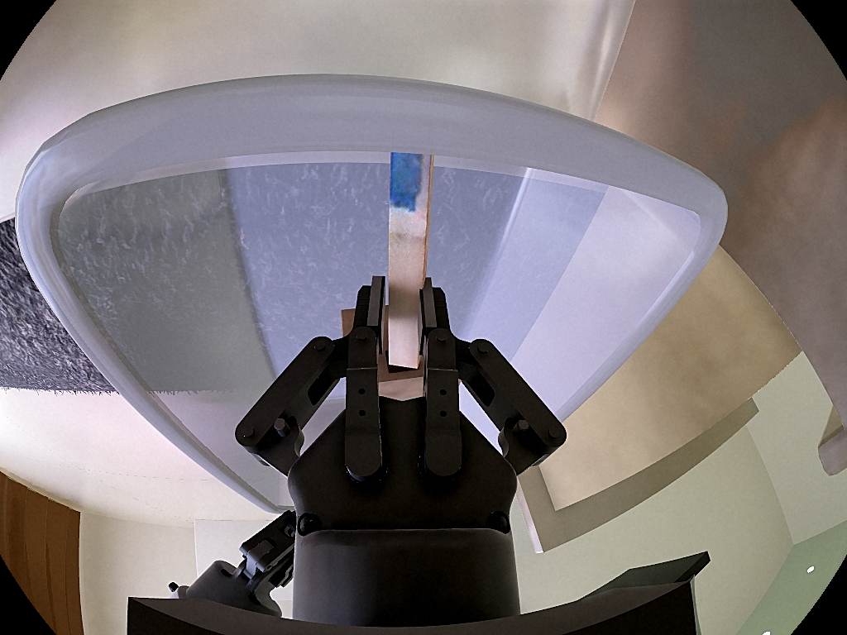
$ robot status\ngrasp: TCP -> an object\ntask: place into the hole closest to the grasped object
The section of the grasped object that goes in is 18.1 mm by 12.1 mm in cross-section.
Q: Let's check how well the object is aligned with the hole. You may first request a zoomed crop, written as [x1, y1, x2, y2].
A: [330, 270, 480, 420]
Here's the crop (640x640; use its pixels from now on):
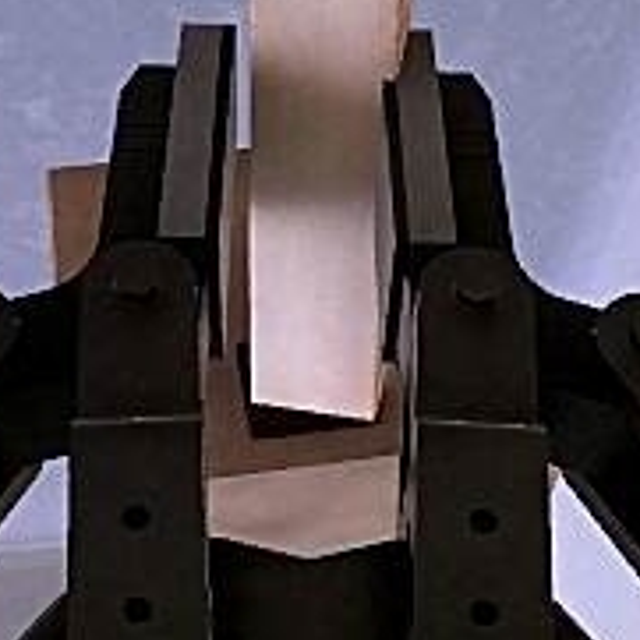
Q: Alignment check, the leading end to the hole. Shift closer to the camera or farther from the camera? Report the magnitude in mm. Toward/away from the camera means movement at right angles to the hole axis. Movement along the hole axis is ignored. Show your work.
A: Leading end at [319, 386], hole at [320, 381]
Gap along the axis ≈ 2.9 mm
Pushed straight in, it lands at [319, 397]
Its miss has a component of 16.2 px closer to the camera
Scale that way ≈ 5.66 px/mm
Offset = 16.2 / 5.66 = 2.9 mm
So: 2.9 mm farther
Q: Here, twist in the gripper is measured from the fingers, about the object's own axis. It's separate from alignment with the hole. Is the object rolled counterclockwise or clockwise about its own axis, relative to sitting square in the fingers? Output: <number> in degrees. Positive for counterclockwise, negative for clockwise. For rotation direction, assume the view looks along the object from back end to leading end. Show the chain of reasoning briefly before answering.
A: Across its leading end, its midline runs from [258, 376] to [381, 394]
Square in the fingers, that would run from [257, 385] to [381, 386]
So it's rolled about 11° clockwise
So: -11
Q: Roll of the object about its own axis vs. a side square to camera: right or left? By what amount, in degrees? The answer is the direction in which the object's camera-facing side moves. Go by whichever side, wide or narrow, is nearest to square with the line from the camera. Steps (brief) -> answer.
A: Across its leading end, its midline runs from [258, 376] to [381, 394]
Square to the camera, that would run from [257, 383] to [381, 388]
So it's rolled about 9° left
So: 9 degrees left
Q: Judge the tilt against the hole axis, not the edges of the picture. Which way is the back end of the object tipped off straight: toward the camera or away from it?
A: The back end is tipped away from the camera.
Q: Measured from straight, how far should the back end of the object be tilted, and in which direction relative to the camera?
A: 15°, toward the camera
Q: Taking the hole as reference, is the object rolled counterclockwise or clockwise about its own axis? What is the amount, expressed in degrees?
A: 21 degrees clockwise
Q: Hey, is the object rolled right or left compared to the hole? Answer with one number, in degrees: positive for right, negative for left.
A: -21
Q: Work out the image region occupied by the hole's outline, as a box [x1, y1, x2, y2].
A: [233, 324, 411, 441]
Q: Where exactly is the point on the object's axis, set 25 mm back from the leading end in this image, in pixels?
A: [325, 246]
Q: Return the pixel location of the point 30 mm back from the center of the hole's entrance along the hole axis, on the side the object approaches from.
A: [329, 253]
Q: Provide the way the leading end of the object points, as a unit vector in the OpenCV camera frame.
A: [-0.06, 0.83, 0.56]
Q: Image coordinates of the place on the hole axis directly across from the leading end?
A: [321, 369]
